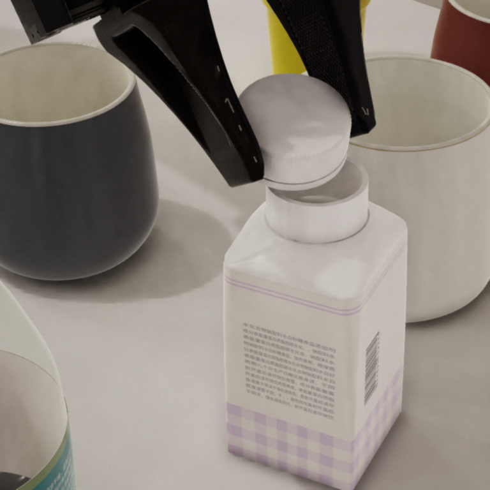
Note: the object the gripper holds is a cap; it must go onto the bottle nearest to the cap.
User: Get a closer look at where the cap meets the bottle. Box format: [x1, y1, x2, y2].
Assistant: [210, 30, 460, 280]
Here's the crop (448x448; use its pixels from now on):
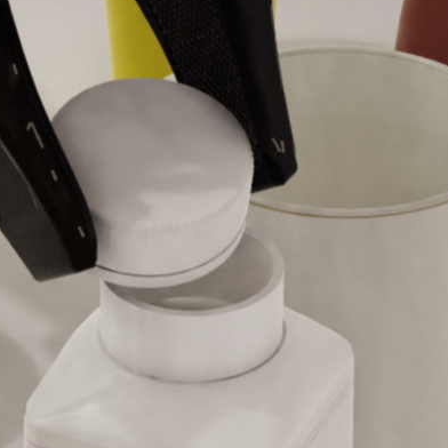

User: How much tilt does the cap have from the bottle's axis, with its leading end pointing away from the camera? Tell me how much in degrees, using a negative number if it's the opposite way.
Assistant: 17

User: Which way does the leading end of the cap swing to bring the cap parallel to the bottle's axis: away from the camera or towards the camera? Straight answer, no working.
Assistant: towards

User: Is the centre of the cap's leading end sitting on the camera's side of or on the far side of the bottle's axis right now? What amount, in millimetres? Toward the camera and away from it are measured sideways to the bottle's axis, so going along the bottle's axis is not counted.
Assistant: far side, 8 mm

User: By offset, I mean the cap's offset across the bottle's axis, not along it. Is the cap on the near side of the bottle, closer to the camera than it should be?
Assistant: No

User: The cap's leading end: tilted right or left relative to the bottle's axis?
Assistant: left

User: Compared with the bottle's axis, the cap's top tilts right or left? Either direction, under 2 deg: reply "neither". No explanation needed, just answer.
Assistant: right

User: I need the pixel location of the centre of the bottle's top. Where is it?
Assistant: (191, 265)

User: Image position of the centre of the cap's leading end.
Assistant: (141, 207)

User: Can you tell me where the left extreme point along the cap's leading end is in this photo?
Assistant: (36, 201)

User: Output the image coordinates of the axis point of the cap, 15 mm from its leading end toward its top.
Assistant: (147, 156)

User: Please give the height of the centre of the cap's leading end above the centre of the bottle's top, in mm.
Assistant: 9 mm

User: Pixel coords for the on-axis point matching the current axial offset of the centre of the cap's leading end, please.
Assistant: (192, 226)
